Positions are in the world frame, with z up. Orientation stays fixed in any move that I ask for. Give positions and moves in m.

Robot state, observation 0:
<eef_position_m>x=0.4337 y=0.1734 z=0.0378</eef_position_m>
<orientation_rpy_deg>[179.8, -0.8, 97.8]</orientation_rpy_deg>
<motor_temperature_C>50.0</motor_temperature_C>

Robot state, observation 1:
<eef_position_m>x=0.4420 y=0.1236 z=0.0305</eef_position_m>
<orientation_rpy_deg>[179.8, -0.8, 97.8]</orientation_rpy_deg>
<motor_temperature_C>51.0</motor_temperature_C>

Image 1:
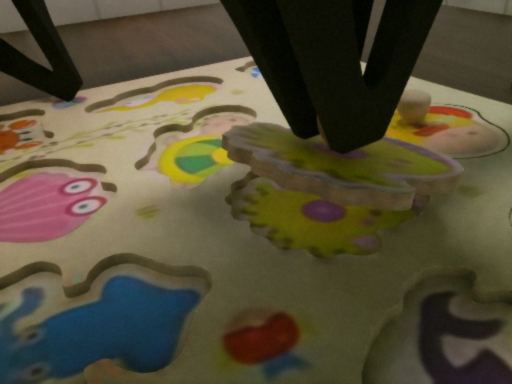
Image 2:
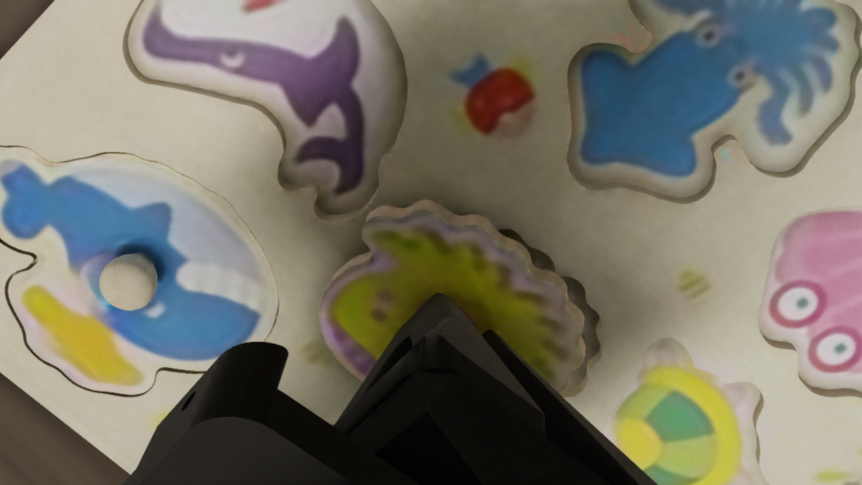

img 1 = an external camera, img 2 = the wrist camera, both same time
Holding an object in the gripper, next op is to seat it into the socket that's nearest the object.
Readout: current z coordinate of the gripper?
0.0305 m
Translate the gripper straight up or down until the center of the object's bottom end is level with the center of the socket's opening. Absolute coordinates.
x=0.4420 y=0.1236 z=0.0113
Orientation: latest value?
[179.8, -0.8, 97.8]
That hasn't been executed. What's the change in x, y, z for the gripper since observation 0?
x=0.0083 y=-0.0498 z=-0.0073
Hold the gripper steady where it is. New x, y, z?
x=0.4420 y=0.1236 z=0.0305
